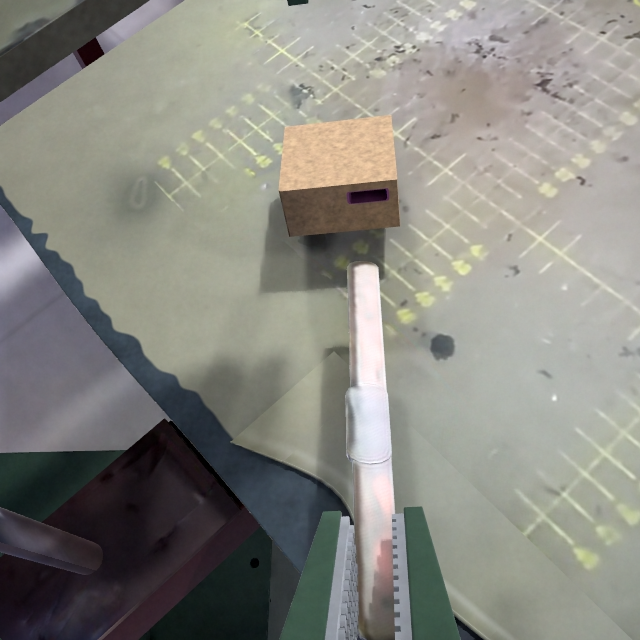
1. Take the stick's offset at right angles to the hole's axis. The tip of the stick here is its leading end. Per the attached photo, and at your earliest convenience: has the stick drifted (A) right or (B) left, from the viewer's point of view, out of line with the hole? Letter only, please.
B
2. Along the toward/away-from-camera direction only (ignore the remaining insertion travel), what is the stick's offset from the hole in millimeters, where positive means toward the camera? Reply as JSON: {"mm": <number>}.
{"mm": -10}
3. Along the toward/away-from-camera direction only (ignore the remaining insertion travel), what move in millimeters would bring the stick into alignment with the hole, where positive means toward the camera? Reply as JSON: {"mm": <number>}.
{"mm": 10}
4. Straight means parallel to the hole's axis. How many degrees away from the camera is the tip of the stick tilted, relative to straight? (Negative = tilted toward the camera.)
-3°
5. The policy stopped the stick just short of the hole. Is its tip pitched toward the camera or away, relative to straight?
Its tip is pitched toward the camera.
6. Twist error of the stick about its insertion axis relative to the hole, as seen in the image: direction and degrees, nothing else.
clockwise 10°
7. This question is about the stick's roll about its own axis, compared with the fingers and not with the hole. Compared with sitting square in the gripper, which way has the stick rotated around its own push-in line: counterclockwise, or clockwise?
It has rotated clockwise, by 10 degrees.
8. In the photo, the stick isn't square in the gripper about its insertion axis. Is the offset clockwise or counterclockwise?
Clockwise
